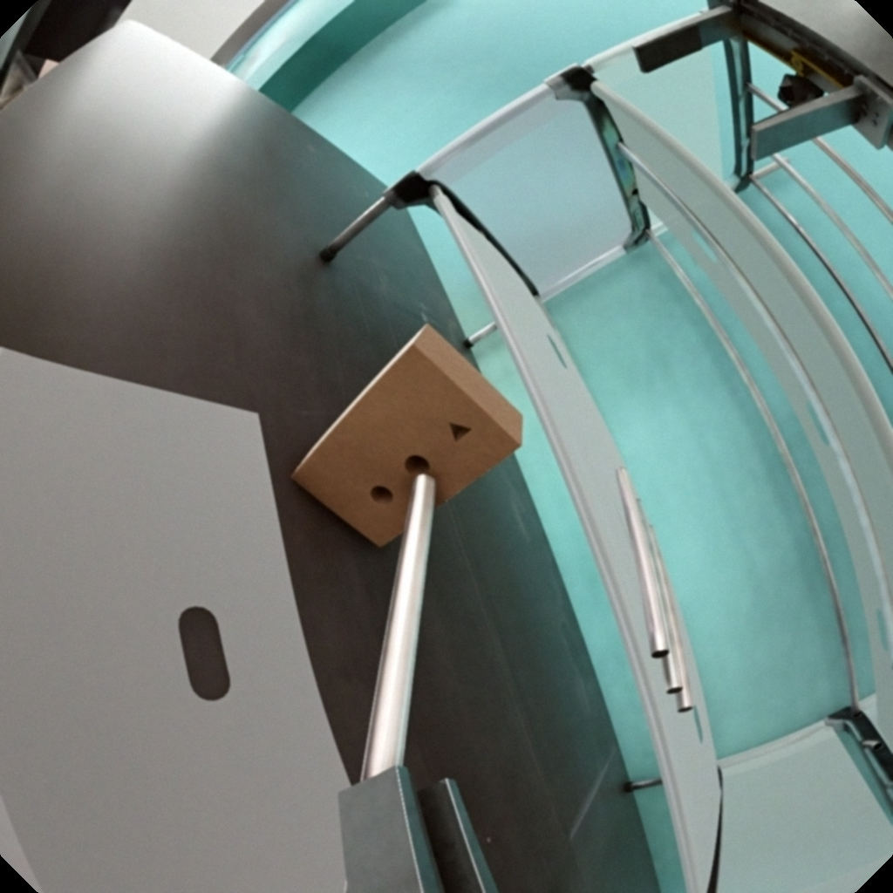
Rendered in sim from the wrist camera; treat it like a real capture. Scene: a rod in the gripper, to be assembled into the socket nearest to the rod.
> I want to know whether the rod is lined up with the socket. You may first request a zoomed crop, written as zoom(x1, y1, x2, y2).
zoom(360, 420, 480, 540)
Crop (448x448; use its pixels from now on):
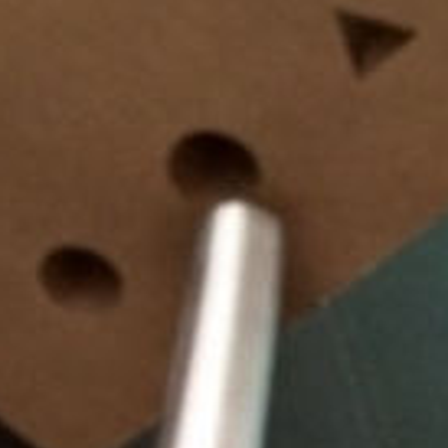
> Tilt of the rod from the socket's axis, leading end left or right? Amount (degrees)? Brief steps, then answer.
Leading end at [242, 237]
30 mm back along its center line: [216, 402]
If it were straight, that would be at [188, 392]
The difference has a component of 29.3 px right
At about 8.55 px/mm, that's 29.3 / 8.55 = 3.4 mm
Its rear end leans asin(3.4 / 30) = 7° that way, so its leading end points left
Final answer: left, 7°
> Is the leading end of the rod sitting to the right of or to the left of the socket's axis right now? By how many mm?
right, 6.5 mm
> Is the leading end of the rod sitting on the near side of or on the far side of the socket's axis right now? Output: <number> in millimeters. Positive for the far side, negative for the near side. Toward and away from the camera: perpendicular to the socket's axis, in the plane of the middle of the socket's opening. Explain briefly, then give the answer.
Leading end at [242, 237], socket at [213, 171]
Gap along the axis ≈ 3.5 mm
Pushed straight in, it lands at [247, 221]
Its miss has a component of 36.0 px to the far side
Scale that way ≈ 5.91 px/mm
Offset = 36.0 / 5.91 = 6.1 mm
Final answer: 6.1
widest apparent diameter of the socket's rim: 97 px
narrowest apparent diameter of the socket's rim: 76 px
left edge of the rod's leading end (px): [200, 225]
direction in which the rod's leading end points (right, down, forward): [0.06, -0.58, 0.81]
